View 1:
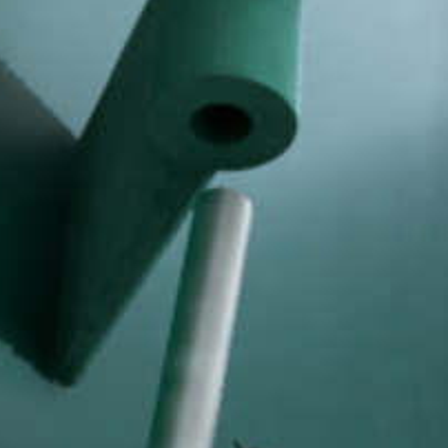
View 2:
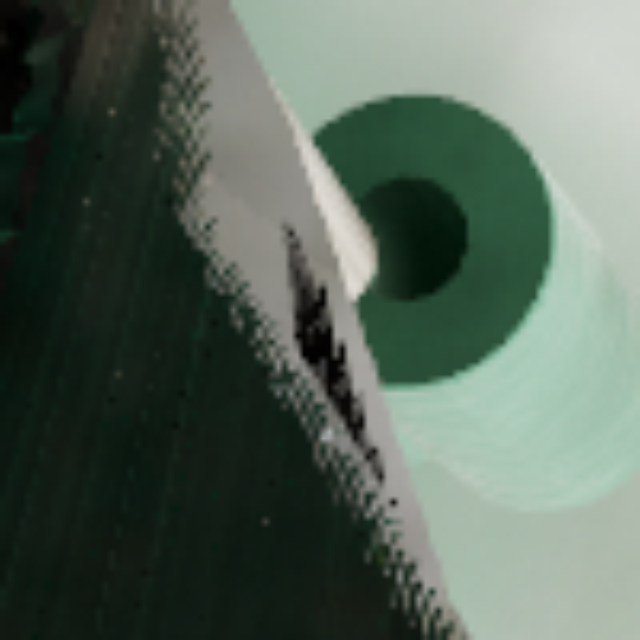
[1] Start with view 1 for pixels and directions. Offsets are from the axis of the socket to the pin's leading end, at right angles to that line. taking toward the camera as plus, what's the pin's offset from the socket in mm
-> -4 mm
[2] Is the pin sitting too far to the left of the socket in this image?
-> No
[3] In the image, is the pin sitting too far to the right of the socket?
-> Yes
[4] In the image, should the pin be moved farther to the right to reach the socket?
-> No
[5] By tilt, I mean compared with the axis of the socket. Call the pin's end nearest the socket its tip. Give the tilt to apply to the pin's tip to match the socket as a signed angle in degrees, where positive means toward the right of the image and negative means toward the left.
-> -5°
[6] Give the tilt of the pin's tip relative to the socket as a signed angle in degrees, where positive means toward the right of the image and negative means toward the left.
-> +5°
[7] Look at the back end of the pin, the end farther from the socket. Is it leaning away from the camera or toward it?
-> Toward it
